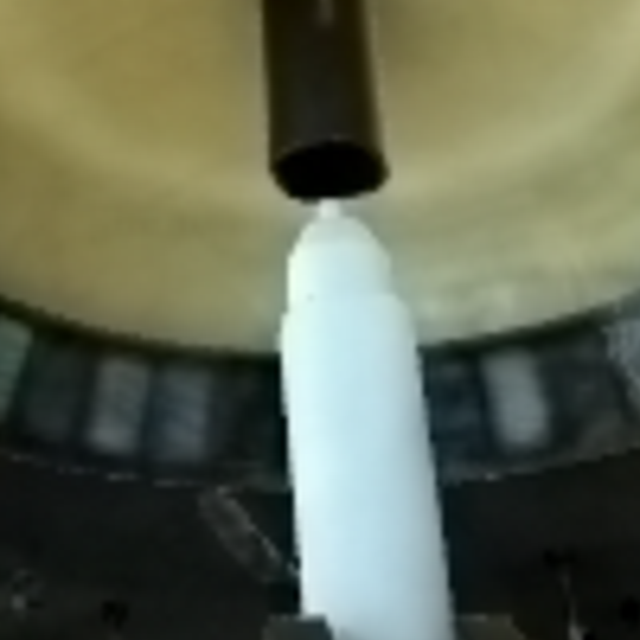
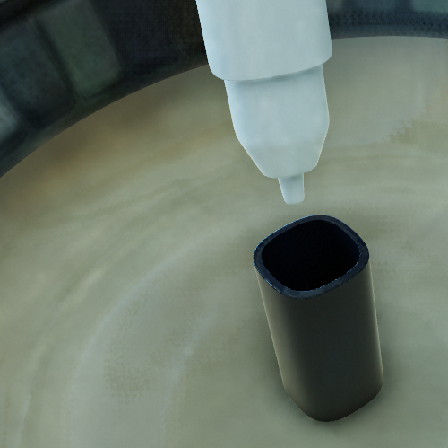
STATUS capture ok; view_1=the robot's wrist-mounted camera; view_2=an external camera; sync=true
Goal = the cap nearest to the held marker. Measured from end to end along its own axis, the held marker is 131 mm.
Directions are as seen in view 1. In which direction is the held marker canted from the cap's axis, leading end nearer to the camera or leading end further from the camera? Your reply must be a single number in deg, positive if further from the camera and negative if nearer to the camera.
12
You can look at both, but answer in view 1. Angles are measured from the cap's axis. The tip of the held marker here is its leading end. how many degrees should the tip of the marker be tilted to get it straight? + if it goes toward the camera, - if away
+12°
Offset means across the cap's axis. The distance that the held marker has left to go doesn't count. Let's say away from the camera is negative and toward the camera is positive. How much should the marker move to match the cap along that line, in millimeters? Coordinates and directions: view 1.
-4 mm
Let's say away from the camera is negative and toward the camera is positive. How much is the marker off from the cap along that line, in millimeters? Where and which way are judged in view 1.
+4 mm
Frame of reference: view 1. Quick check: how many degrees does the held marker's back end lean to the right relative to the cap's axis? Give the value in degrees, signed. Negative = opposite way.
2
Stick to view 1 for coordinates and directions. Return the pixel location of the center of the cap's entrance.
x=328, y=171
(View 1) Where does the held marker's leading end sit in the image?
x=328, y=203
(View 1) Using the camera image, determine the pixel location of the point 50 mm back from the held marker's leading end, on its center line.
x=363, y=486
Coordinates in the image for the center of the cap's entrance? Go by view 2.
x=310, y=254
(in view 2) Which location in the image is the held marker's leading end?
x=294, y=202
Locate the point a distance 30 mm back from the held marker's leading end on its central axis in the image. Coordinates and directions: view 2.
x=264, y=23
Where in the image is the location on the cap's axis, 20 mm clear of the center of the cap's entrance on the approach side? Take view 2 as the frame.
x=294, y=161
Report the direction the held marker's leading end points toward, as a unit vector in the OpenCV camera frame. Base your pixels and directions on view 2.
[0.11, 0.83, 0.55]
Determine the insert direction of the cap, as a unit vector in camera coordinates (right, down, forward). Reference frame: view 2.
[0.09, 0.69, 0.72]
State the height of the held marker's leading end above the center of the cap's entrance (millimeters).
8 mm
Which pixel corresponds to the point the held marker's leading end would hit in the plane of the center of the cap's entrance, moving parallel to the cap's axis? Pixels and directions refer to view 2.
x=301, y=239
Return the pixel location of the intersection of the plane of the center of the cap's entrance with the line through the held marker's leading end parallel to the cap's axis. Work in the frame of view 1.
x=325, y=156
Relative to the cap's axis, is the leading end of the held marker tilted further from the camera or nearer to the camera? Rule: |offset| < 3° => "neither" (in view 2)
nearer
